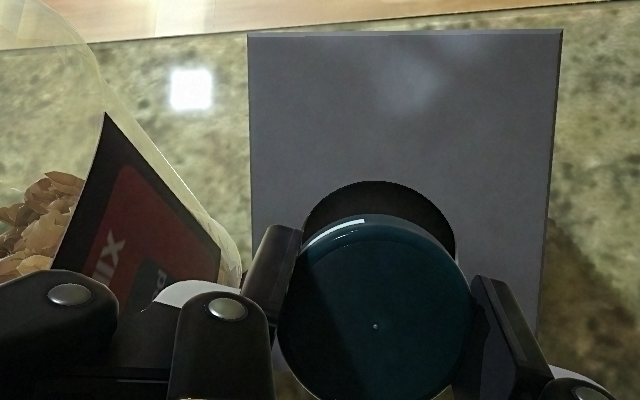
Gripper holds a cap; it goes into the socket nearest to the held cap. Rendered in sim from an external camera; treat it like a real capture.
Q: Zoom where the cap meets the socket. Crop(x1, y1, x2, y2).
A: crop(180, 50, 530, 400)
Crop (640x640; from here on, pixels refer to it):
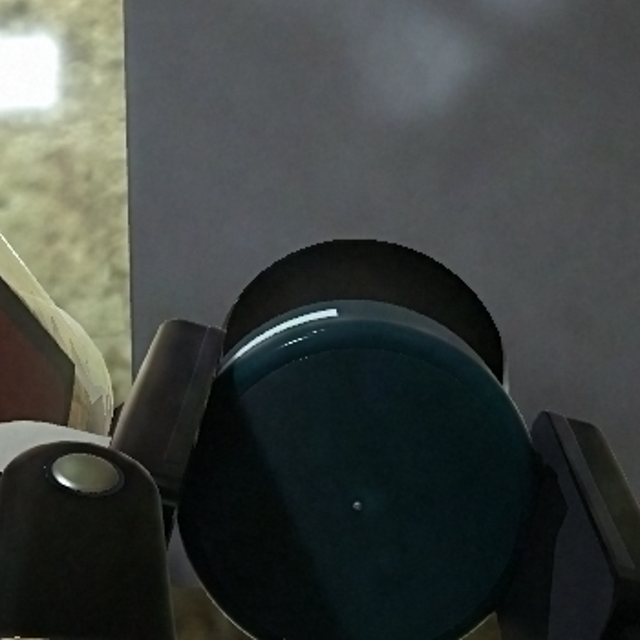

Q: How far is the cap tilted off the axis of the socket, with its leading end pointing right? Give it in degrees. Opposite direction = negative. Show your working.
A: Leading end at (350, 460)
10 mm back along its center line: (355, 490)
If it were straight, that would be at (345, 493)
The difference has a component of 9.4 px right
At about 8.92 px/mm, that's 9.4 / 8.92 = 1.1 mm
Its rear end leans asin(1.1 / 10) = 6° that way, so its leading end points left
So: -6

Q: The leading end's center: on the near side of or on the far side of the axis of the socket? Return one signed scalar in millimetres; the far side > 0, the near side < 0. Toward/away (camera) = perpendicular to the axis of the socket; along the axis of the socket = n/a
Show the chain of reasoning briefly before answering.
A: Leading end at (350, 460), socket at (357, 384)
Gap along the axis ≈ 28.9 mm
Pushed straight in, it lands at (361, 389)
Its miss has a component of 3.4 px to the far side
Scale that way ≈ 6.37 px/mm
Offset = 3.4 / 6.37 = 0.5 mm
So: +0.5

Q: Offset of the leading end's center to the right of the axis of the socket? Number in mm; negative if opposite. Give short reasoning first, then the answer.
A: Leading end at (350, 460), socket at (357, 384)
Gap along the axis ≈ 28.9 mm
Pushed straight in, it lands at (361, 389)
Its miss has a component of 4.4 px right
Scale that way ≈ 6.71 px/mm
Offset = 4.4 / 6.71 = 0.7 mm
So: +0.7

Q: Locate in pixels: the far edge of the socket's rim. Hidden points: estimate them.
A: (335, 520)

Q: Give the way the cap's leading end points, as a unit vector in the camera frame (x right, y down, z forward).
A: [0.04, -0.16, 0.99]

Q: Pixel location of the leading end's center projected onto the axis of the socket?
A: (345, 455)
